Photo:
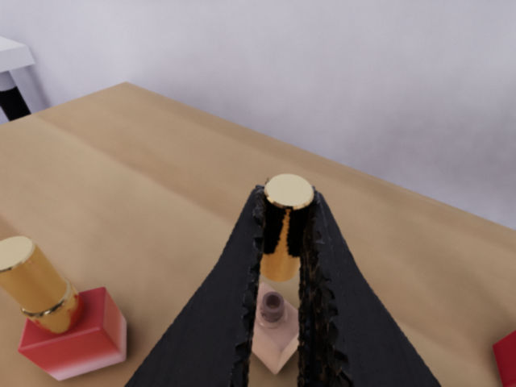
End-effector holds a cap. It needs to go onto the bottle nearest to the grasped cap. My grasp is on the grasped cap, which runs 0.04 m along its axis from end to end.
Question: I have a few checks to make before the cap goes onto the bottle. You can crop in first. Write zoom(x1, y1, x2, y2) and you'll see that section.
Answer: zoom(150, 170, 350, 370)
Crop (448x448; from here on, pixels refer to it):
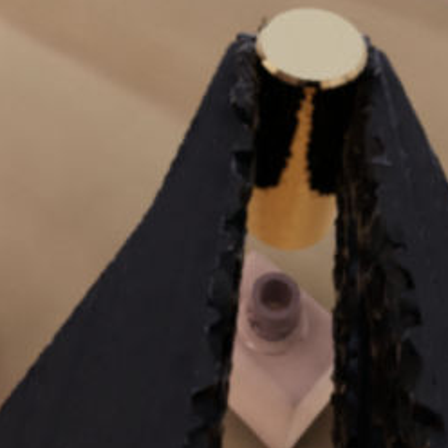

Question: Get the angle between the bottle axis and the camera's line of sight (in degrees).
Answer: 27.7°

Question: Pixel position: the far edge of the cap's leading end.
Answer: (293, 168)

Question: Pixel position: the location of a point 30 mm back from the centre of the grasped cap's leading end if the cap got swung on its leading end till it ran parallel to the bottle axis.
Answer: (305, 81)

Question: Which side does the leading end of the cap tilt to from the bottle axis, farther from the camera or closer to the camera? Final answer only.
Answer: Farther

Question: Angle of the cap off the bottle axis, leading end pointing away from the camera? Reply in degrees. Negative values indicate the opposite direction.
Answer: 3.6

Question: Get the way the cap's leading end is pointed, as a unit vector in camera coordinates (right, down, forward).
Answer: [-0.03, 0.70, 0.71]

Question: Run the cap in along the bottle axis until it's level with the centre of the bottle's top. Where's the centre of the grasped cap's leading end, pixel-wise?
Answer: (275, 291)

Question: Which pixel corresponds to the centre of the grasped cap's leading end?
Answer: (287, 206)

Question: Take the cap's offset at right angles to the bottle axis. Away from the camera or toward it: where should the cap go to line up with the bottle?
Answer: Toward it

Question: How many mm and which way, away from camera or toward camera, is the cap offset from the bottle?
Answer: 0.8 mm away from the camera.

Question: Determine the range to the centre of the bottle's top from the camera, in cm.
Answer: 13.7 cm

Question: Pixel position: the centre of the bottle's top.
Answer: (275, 295)

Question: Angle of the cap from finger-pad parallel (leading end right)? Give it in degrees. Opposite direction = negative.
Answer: 0.1
